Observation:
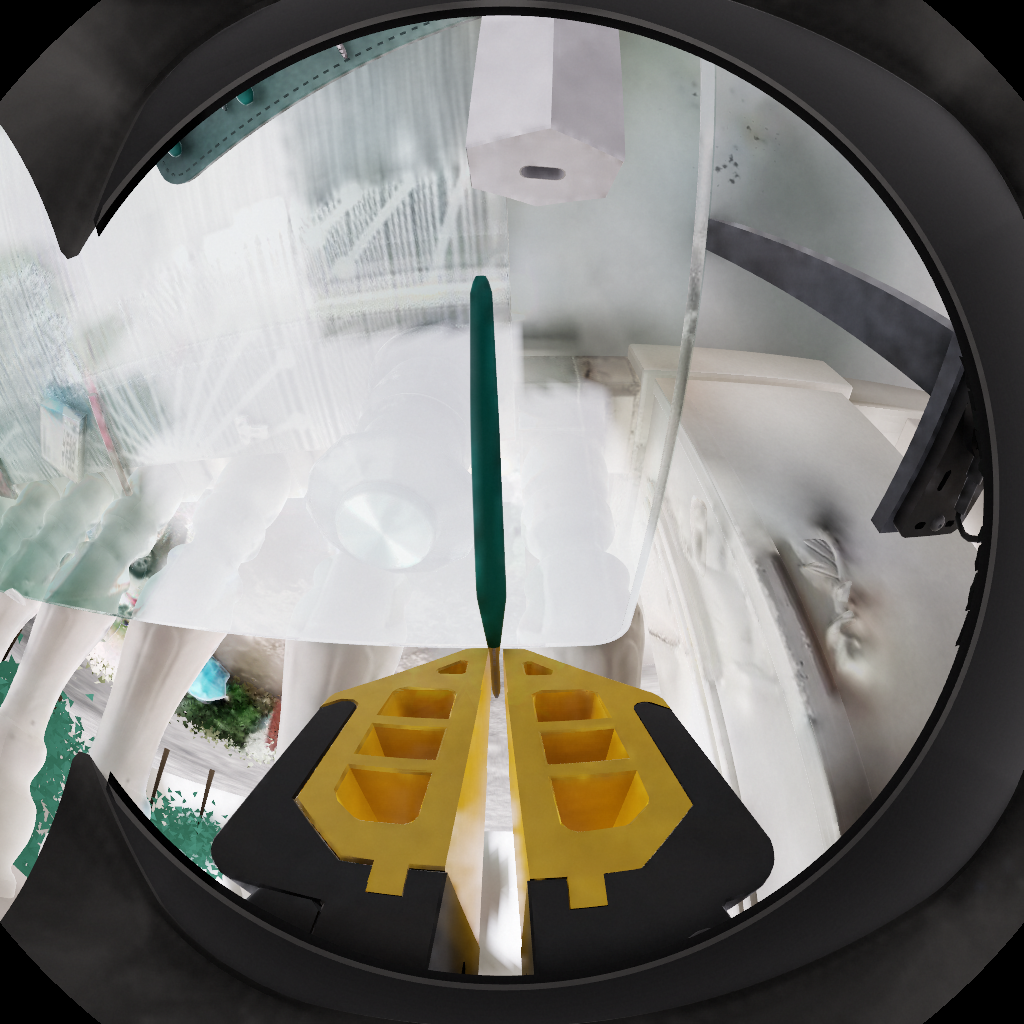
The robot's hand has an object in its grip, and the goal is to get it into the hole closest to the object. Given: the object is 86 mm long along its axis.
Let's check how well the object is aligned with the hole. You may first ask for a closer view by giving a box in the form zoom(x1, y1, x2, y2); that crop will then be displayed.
zoom(240, 130, 640, 530)
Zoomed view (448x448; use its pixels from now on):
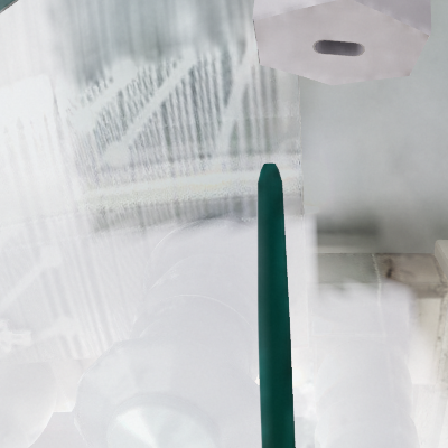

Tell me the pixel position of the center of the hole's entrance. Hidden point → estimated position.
(338, 48)

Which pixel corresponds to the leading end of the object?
(269, 163)

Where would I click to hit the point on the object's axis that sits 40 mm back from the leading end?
(278, 418)

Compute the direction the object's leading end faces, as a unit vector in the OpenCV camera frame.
[-0.03, -0.94, -0.33]

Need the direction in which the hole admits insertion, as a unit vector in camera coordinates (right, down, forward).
[0.05, -0.97, -0.22]

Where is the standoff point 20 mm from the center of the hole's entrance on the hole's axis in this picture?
(333, 167)

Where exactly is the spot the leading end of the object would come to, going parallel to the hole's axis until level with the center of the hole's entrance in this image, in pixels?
(277, 59)

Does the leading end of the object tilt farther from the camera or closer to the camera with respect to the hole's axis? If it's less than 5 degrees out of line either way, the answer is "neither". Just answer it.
Closer

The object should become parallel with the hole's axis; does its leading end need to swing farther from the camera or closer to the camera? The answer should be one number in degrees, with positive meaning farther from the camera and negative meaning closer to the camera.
6

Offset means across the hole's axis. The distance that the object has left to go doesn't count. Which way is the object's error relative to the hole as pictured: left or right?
Left

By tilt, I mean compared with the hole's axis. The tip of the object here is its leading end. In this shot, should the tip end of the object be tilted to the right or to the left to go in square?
It should be tilted to the right.

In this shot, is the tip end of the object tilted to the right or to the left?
It's tilted to the left.

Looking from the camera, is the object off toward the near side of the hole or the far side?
Far side

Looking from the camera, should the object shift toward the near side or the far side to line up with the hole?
Near side
